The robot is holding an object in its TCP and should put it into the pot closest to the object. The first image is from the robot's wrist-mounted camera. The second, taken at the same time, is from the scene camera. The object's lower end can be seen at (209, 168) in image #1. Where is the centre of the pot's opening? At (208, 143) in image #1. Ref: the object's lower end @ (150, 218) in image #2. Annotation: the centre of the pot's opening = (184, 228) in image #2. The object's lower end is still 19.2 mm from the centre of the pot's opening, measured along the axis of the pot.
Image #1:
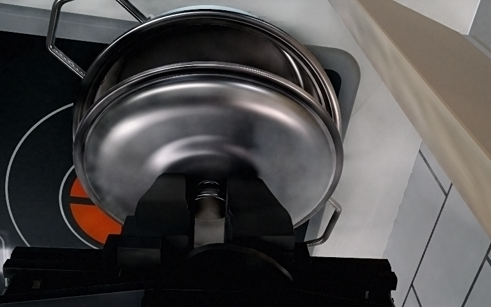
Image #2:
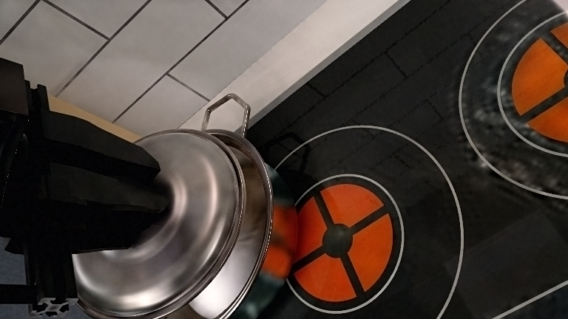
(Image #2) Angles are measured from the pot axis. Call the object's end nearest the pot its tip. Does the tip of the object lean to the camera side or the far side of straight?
It leans to the far side, by 11°.
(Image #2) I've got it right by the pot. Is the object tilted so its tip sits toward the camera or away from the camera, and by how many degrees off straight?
Tip away from the camera, 11°
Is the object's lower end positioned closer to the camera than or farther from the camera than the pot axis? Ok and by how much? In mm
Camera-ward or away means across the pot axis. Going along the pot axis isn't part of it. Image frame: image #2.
farther, 1.1 mm
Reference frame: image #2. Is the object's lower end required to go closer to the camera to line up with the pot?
yes
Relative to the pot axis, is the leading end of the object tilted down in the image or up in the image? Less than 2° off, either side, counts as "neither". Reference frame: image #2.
down
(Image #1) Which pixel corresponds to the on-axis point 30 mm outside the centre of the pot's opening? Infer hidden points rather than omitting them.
(207, 187)
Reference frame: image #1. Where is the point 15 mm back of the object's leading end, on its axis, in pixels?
(208, 202)
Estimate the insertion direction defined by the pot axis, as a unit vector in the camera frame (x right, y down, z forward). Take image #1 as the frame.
[-0.05, -0.50, 0.86]
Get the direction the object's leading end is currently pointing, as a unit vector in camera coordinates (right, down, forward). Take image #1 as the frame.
[-0.02, -0.72, 0.70]
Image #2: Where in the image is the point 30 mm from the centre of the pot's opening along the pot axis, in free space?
(132, 212)
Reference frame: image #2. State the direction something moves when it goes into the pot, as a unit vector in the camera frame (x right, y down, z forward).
[0.58, 0.34, 0.74]
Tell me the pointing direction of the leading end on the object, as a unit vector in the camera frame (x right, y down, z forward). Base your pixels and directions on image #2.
[0.35, 0.49, 0.80]
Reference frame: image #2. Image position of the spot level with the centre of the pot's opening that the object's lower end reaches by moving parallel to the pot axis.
(183, 228)
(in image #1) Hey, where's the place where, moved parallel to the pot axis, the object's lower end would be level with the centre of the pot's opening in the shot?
(210, 140)
